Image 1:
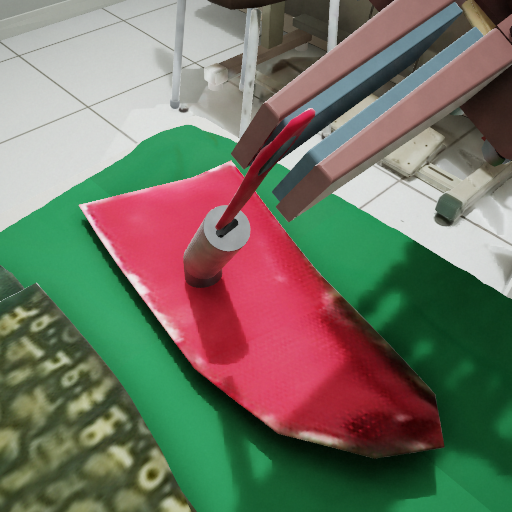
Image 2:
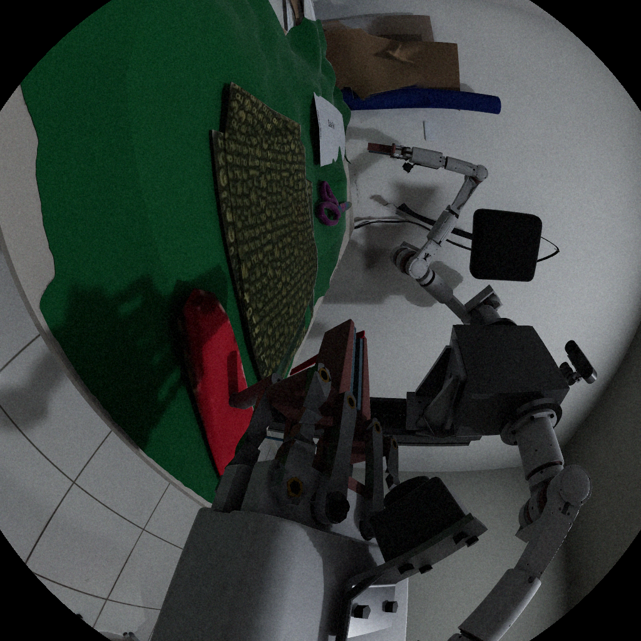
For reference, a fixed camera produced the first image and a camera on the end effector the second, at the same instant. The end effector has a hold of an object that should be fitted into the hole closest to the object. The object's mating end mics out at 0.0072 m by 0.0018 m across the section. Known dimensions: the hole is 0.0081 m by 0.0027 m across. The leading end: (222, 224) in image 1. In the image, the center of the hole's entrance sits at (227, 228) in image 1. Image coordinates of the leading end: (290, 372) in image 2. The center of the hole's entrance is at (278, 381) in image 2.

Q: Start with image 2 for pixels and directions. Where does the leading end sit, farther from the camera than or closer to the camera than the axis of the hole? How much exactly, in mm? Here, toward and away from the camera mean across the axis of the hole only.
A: farther, 3.9 mm
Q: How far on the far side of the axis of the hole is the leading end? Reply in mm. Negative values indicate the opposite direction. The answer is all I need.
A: 3.9
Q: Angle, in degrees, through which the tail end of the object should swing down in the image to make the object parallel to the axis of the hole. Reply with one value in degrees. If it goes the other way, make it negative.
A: 0
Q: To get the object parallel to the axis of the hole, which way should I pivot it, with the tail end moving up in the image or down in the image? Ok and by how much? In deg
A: 0°
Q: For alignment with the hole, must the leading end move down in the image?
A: yes
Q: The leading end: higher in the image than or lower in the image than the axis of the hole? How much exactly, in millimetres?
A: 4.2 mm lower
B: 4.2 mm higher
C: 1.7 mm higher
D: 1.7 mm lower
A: C
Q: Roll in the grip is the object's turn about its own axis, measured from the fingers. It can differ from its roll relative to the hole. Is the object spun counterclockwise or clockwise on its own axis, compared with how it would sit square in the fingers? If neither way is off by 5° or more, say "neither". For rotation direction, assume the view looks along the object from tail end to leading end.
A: neither
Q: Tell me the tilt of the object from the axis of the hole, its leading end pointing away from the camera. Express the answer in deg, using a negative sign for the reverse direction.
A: 0
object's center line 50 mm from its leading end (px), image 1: (274, 152)
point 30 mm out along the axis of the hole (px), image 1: (253, 194)
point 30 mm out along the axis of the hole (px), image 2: (310, 364)
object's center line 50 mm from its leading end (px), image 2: (348, 340)
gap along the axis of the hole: 10.5 mm
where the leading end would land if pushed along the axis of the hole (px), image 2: (280, 378)
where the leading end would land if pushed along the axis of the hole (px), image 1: (215, 234)
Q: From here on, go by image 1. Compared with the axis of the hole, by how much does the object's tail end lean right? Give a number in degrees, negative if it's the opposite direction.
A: 0
